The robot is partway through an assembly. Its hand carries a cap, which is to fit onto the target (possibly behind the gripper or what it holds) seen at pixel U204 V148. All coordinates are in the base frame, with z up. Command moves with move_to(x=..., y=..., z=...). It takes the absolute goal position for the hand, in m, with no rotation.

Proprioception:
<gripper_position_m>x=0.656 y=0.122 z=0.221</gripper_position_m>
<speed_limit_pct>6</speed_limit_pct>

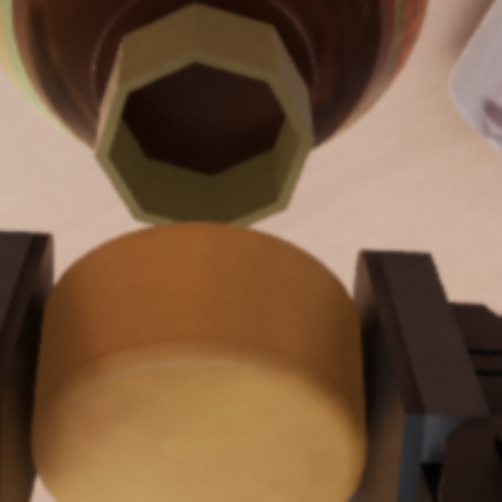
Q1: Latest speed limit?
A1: 6%

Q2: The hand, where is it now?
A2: x=0.656 y=0.122 z=0.221

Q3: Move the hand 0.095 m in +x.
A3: move_to(x=0.751, y=0.122, z=0.221)
